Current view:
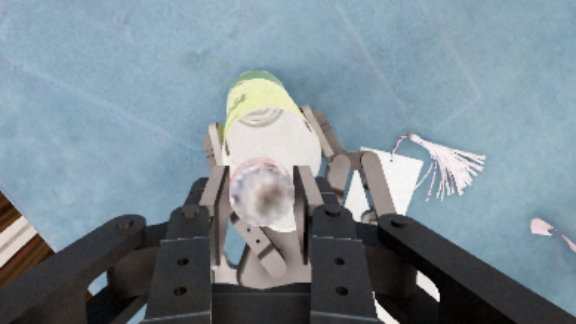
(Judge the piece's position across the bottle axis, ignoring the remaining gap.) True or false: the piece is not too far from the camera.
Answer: True
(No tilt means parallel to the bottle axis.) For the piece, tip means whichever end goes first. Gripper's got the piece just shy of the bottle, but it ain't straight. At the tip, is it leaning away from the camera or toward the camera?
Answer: Away
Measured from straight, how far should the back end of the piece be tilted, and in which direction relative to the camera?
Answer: 4.5°, away from the camera
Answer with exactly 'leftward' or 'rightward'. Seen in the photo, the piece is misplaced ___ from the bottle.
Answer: leftward
